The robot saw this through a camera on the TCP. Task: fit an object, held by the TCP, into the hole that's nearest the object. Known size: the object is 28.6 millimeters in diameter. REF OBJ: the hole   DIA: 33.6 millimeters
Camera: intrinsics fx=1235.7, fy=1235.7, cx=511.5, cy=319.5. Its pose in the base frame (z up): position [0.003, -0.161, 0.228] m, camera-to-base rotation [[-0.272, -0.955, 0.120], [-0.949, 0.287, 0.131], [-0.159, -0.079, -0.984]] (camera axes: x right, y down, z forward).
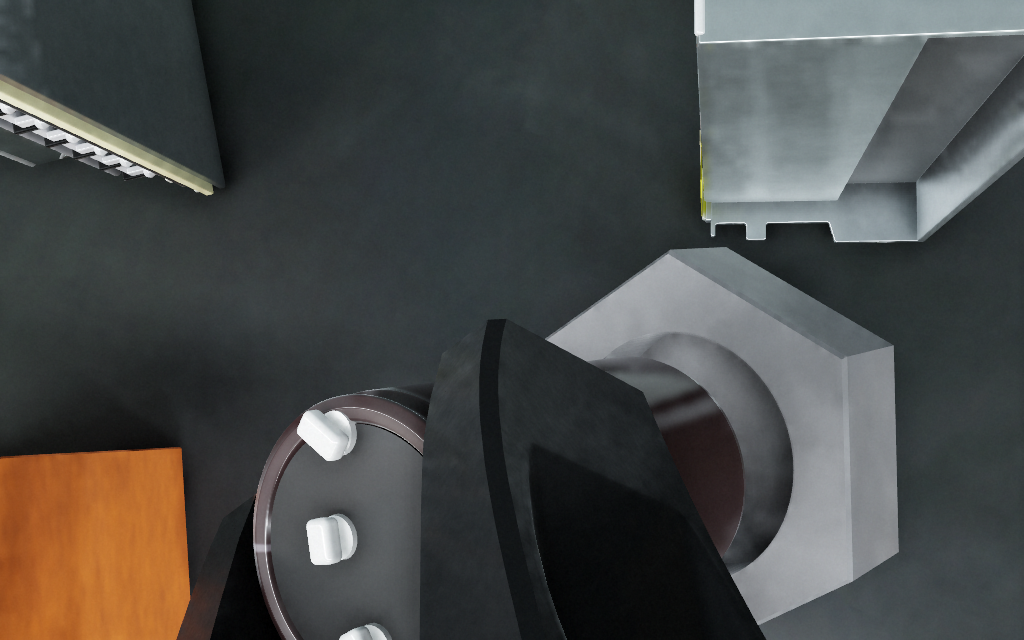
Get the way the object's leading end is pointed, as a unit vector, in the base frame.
[-0.02, -0.46, -0.89]
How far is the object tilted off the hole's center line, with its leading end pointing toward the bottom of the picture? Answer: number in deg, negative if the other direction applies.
+1
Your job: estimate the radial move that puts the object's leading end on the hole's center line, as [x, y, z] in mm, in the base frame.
[0.4, 3.7, -2.0]
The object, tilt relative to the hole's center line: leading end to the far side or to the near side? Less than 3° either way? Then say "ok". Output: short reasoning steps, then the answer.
If it were straight, the object would be seen about 32° from end-on
It's seen about 31° from end-on
Its rear end leans 32 - 31 = 1° to the near side, so its leading end points to the far side
Answer: ok
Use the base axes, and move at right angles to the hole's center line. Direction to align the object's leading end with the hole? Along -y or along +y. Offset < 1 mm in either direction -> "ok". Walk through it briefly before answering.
Move toward the bottom of the picture ≈ -0.6 mm, along [-1.00, -0.04, 0.02]
Move to the far side ≈ 4.1 mm, along [-0.05, 0.88, -0.48]
y: -0.6 × -0.04 + 4.1 × 0.88 = 3.6 mm
Answer: +y
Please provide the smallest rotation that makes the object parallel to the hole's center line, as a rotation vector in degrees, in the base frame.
[-1, -1, 0]
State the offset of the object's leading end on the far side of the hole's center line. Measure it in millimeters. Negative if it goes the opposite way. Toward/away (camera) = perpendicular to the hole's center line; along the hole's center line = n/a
-4.1
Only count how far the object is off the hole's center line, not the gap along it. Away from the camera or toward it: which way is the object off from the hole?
toward
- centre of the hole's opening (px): (674, 457)
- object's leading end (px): (640, 473)
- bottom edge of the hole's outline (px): (716, 579)
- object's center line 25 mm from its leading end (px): (522, 508)
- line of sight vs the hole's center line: 31°
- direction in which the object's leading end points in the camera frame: [0.58, -0.04, 0.81]
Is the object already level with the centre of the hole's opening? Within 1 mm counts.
no
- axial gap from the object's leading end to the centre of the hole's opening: 15.8 mm
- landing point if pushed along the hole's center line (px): (702, 453)
